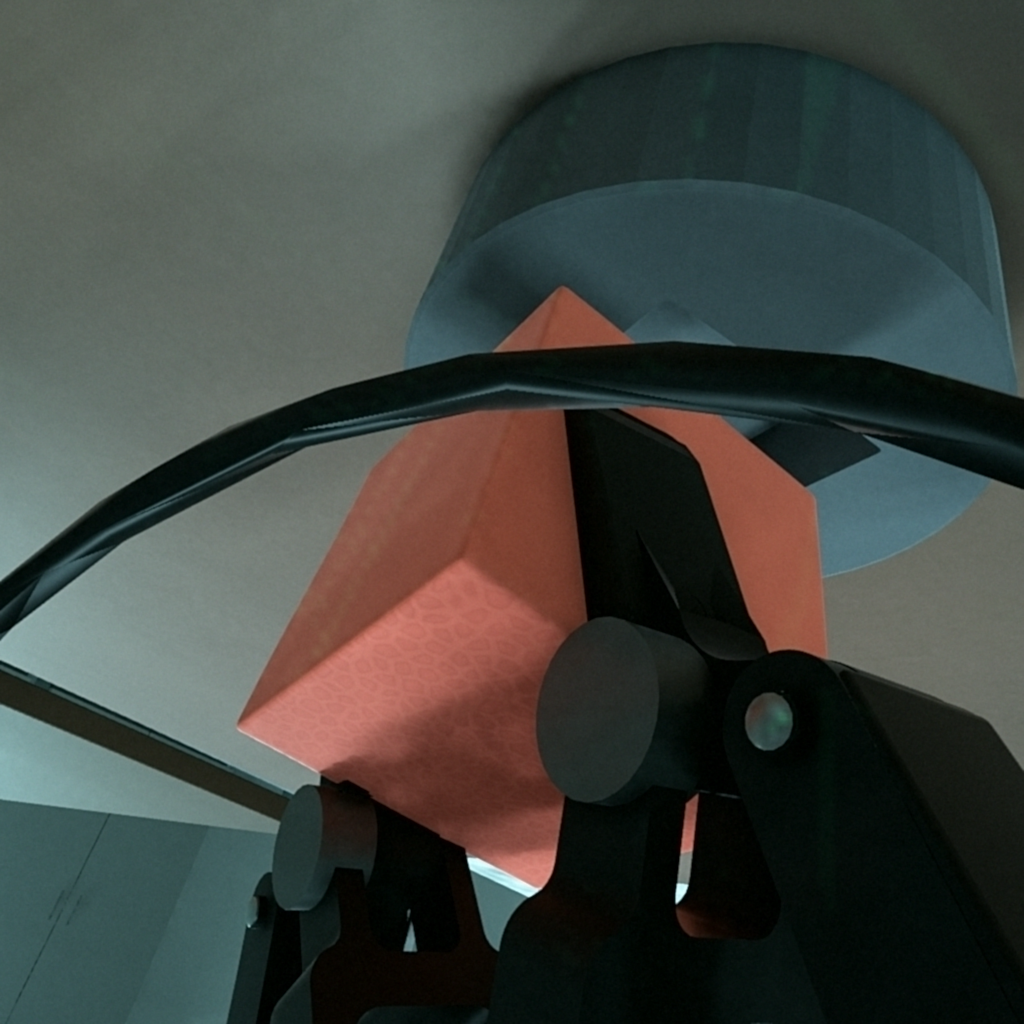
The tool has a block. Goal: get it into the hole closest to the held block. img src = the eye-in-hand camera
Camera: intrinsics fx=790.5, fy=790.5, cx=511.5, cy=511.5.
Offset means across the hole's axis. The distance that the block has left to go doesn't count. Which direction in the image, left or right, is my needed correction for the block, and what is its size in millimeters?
Right, 18.8 mm
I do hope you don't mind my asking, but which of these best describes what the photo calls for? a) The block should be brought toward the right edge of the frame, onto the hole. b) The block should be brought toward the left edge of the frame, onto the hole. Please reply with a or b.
a
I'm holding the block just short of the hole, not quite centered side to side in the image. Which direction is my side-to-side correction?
Rightward.
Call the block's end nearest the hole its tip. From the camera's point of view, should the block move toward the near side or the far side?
Toward the far side.
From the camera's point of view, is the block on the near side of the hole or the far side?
The near side.
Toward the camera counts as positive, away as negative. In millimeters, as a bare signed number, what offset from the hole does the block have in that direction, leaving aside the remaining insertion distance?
22.0
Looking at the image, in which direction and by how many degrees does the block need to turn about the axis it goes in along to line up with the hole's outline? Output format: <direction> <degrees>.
counterclockwise 3.4
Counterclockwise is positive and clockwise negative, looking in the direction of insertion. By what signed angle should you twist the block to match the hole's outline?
+3.4°
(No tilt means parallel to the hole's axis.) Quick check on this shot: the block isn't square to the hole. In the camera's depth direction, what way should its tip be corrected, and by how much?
Toward the camera, 12.0°
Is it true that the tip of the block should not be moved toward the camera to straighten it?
No
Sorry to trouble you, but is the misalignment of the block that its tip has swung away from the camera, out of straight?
Yes
